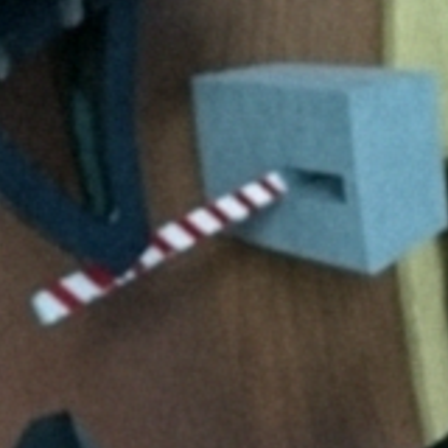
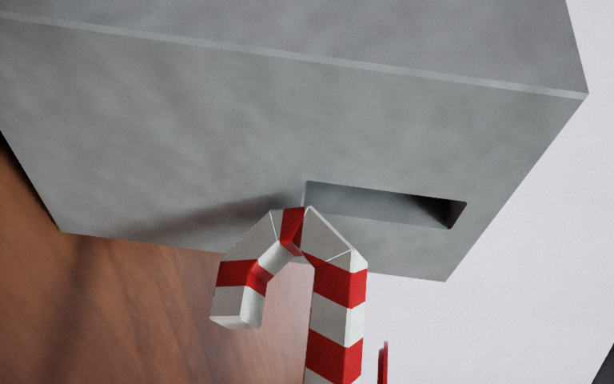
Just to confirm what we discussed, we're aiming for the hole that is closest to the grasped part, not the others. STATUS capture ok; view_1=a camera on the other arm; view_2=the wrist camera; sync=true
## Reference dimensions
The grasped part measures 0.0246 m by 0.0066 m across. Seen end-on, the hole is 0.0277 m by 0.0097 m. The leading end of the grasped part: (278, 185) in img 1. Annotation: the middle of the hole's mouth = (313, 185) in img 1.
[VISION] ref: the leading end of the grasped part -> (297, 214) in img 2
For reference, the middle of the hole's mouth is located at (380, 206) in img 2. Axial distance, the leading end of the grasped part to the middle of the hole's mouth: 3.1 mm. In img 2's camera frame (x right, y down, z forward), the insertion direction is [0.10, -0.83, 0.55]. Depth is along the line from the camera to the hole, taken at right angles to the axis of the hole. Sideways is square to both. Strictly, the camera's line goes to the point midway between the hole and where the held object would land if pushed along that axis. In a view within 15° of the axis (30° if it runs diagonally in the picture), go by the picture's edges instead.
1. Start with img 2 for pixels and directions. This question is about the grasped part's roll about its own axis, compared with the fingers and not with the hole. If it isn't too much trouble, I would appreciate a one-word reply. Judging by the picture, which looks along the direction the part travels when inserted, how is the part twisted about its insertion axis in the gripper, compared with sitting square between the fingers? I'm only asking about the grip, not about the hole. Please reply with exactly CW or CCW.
CCW

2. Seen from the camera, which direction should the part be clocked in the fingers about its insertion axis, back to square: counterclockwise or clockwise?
clockwise

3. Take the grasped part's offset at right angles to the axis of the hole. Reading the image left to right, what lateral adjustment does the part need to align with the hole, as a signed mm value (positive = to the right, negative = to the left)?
+14 mm

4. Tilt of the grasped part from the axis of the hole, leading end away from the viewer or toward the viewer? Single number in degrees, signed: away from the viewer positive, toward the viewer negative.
-6

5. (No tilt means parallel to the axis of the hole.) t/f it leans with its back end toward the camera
false

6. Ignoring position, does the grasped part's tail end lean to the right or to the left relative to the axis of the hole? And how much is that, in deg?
0°

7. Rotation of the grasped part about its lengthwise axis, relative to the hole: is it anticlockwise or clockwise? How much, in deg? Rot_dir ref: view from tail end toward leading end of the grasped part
29° anticlockwise

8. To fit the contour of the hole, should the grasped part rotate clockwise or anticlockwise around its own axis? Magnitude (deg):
29° clockwise

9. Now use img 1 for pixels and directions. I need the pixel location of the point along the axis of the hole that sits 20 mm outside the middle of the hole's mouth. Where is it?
(271, 201)

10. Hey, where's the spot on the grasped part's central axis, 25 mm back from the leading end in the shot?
(226, 213)

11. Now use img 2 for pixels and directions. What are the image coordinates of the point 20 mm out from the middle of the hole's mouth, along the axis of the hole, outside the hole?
(377, 315)

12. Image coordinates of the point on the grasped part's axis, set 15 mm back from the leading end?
(286, 298)

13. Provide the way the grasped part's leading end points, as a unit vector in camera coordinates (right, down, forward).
[0.11, -0.88, 0.46]

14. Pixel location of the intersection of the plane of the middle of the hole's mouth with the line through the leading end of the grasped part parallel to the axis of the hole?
(299, 199)

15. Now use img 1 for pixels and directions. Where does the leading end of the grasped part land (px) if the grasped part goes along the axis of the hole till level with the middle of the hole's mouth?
(284, 183)

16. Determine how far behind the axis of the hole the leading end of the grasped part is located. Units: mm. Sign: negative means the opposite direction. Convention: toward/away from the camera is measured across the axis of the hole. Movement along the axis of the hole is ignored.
14

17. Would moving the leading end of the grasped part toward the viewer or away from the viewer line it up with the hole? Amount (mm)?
14 mm toward
